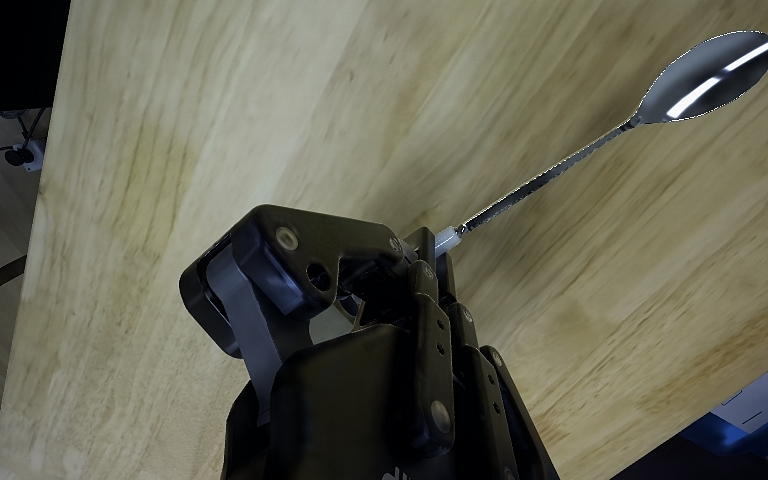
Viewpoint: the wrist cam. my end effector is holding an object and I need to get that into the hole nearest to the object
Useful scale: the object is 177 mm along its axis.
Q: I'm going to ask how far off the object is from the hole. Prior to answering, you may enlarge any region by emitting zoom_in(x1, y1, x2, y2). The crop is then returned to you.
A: zoom_in(300, 260, 400, 360)
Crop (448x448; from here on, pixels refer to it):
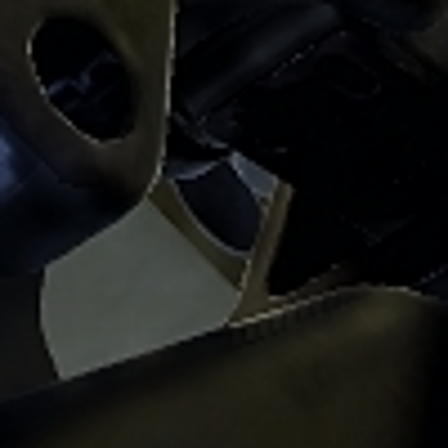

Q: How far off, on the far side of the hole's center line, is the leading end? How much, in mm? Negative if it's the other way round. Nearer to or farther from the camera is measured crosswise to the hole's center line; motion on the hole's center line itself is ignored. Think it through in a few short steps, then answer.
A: Leading end at (244, 171), hole at (219, 196)
Gap along the axis ≈ 1.3 mm
Pushed straight in, it lands at (236, 177)
Its miss has a component of 24.4 px farther from the camera
Scale that way ≈ 4.41 px/mm
Offset = 24.4 / 4.41 = 5.5 mm
Answer: 5.5

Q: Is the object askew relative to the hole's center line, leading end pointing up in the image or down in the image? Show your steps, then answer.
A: Leading end at (244, 171)
10 mm back along its center line: (311, 128)
If it were straight, that would be at (307, 122)
The difference has a component of 7.9 px down in the image
At about 9.07 px/mm, that's 7.9 / 9.07 = 0.9 mm
Its rear end leans asin(0.9 / 10) = 5° that way, so its leading end points up in the image
Answer: Up

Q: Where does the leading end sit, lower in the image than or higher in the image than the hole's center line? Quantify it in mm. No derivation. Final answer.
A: 0.5 mm higher

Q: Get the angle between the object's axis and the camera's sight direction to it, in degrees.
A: 61
